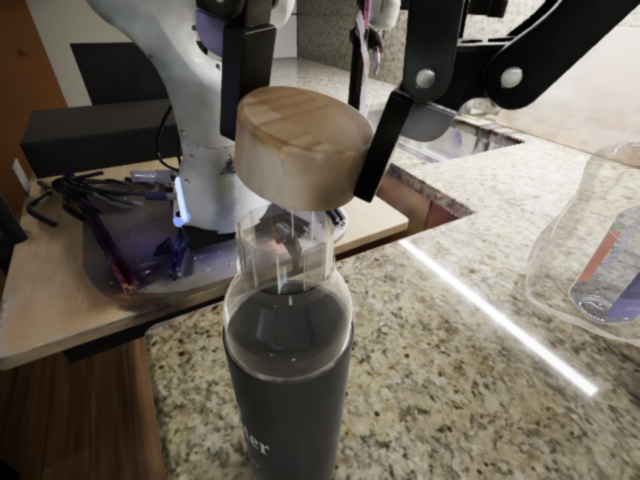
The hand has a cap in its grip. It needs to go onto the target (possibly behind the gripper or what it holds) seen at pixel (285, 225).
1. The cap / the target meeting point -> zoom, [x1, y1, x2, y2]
[220, 80, 450, 310]
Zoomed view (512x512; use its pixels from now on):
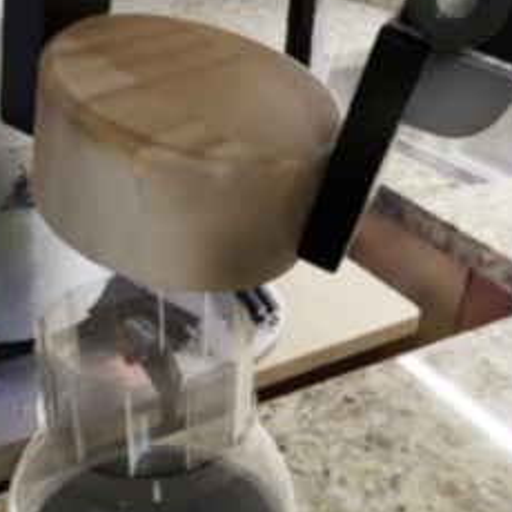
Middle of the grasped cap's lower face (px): x=174, y=202
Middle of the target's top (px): x=146, y=323
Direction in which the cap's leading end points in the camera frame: [-0.24, 0.69, 0.68]
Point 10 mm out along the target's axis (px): x=144, y=279
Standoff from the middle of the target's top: 25.6 mm
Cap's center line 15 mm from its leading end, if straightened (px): x=173, y=117
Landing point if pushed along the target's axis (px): x=175, y=323
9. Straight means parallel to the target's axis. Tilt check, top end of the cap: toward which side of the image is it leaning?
Right
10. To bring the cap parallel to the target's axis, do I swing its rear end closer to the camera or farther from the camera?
Farther
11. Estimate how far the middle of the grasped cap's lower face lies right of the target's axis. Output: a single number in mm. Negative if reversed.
+5.8
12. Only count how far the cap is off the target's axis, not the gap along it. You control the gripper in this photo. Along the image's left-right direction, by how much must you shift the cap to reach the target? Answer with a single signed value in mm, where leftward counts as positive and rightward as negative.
+5.8 mm
